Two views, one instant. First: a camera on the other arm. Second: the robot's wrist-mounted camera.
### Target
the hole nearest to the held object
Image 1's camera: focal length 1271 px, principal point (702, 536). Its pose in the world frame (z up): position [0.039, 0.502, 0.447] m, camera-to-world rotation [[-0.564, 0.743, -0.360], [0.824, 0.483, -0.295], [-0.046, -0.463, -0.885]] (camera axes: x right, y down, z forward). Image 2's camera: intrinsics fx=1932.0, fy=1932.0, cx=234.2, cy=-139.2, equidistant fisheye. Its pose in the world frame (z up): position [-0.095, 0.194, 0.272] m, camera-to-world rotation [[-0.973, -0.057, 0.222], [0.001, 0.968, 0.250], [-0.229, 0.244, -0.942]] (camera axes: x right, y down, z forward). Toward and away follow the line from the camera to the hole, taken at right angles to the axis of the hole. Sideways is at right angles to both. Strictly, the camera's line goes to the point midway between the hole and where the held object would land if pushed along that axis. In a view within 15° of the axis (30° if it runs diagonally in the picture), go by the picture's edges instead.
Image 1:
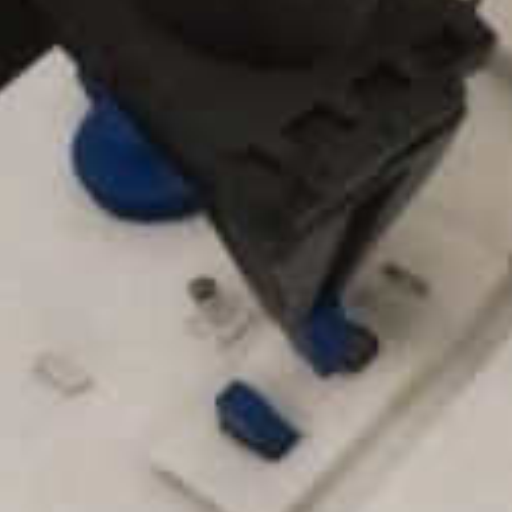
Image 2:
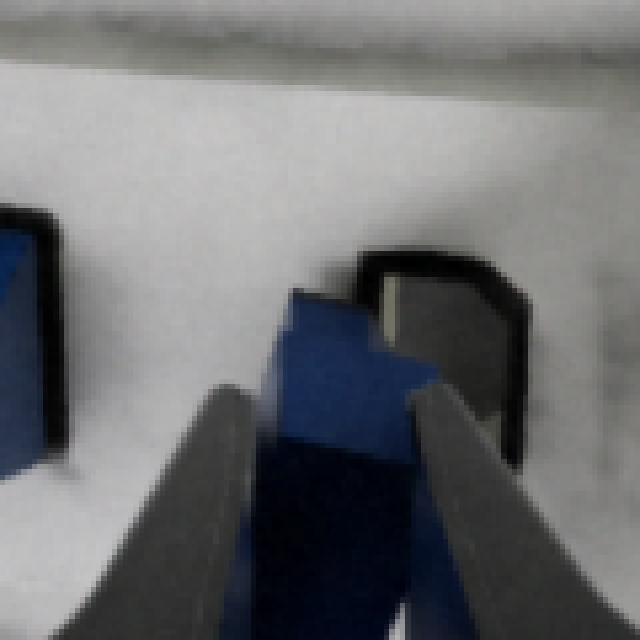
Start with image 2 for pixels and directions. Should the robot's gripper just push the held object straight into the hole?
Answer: No. Swing the held object's tail end 11° left and 3° away from the camera, pivoting on its leading end. Twist it 15° counterclockwise, as seen from its tail end. Shift the held object 9 mm right and 2 mm toward the camera. Then slide it straight in.
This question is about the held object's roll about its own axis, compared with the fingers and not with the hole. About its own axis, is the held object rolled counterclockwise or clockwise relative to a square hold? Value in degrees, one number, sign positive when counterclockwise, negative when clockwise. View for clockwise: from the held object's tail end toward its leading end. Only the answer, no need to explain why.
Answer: -15
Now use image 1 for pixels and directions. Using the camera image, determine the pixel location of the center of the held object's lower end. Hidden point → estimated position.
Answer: (320, 356)
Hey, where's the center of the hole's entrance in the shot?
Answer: (343, 341)
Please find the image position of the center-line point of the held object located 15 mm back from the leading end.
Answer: (310, 318)
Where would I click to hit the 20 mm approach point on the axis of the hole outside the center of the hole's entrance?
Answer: (323, 300)
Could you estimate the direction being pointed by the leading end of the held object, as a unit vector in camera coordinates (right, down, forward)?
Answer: [-0.06, 0.61, 0.79]
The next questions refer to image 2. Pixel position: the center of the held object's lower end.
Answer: (317, 397)
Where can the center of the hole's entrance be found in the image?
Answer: (441, 384)
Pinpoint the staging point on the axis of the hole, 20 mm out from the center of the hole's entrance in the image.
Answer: (402, 523)
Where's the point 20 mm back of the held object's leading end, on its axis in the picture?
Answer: (320, 539)
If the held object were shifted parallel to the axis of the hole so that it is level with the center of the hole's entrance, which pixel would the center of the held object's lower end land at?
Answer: (326, 374)
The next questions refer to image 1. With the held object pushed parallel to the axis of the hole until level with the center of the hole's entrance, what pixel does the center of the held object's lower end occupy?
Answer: (323, 363)
